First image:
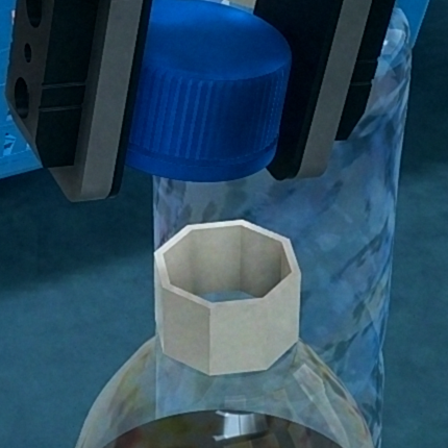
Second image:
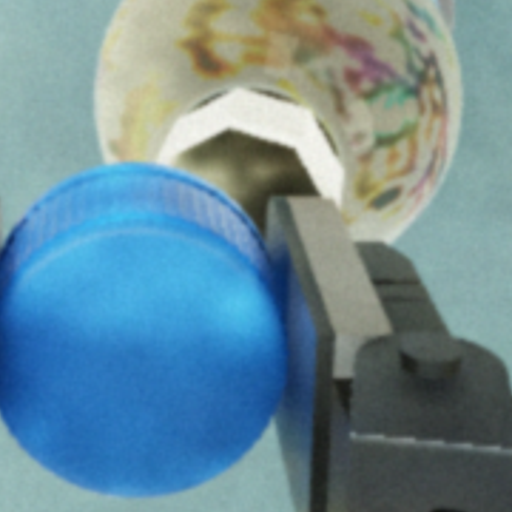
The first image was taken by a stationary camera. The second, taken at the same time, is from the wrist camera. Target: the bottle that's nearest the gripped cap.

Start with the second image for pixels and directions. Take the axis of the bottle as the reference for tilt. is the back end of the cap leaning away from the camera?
no
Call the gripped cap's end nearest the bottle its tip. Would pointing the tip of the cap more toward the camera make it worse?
No
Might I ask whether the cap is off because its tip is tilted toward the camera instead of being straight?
No
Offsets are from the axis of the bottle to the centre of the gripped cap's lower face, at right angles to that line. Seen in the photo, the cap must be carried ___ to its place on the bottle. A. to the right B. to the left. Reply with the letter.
A
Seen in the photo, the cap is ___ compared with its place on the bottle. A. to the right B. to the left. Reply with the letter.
B
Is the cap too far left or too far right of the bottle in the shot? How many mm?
Left, 7.9 mm
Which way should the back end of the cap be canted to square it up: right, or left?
It should be canted left.
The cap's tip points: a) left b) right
a
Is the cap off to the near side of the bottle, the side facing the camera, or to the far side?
far
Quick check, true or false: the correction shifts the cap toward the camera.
True
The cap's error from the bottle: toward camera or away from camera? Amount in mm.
Away from camera, 3.1 mm.
